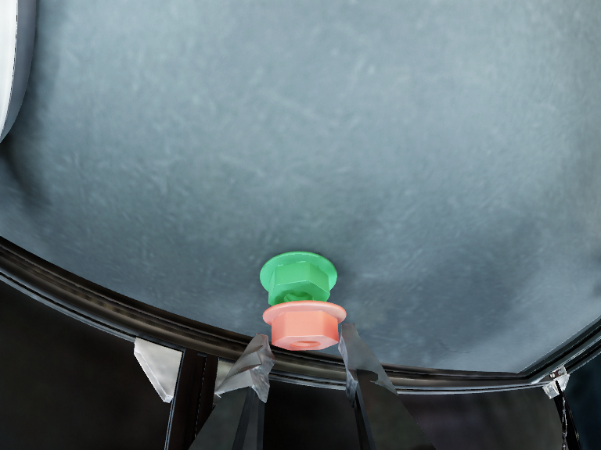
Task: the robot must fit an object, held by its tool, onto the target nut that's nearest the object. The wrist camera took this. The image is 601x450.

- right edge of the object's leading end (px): (345, 313)
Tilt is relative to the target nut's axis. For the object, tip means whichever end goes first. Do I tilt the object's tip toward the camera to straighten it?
No.
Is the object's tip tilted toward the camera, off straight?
Yes.
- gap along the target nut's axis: 6.1 mm
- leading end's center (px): (304, 314)
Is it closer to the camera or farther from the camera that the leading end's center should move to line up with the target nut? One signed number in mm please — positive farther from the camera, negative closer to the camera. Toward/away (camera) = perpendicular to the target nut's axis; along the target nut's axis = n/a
-2.1
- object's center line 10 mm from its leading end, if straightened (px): (304, 335)
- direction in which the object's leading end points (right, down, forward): [-0.02, -0.80, 0.59]
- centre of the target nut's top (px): (298, 300)
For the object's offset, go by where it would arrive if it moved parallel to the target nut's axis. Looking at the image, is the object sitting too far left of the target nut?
No
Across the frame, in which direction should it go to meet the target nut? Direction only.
left
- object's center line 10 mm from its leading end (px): (305, 337)
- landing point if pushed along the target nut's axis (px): (304, 302)
